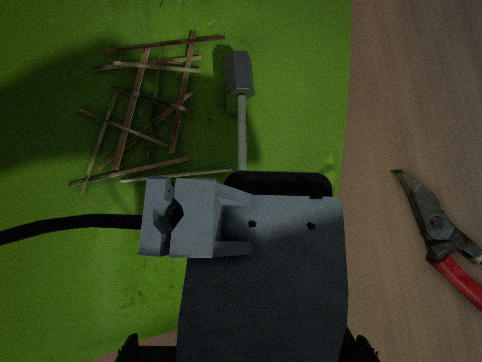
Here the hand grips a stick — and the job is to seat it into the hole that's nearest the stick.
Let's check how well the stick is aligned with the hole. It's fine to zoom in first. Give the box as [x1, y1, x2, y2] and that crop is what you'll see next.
[180, 50, 280, 150]
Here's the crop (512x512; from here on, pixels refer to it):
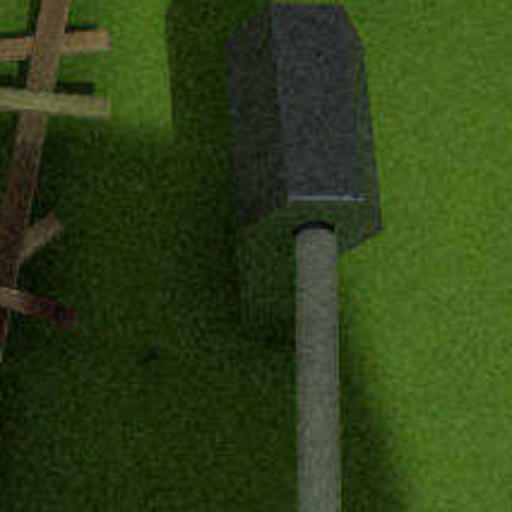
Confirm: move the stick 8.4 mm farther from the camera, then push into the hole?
No. Swing the stick's tail end 5° right and 5° farther from the camera, pivoting on its leading end. Then make that move, and slide it straight in.
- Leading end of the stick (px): [316, 239]
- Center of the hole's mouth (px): [313, 231]
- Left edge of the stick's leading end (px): [295, 240]
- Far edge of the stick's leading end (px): [317, 250]
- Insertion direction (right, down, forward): [-0.09, -0.99, 0.13]
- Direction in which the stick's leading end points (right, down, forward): [-0.01, -0.98, 0.22]
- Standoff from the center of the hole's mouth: 5.7 mm
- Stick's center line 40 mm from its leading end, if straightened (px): [338, 456]
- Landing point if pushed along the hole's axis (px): [313, 209]
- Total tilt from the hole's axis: 7°
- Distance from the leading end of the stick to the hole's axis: 8.4 mm
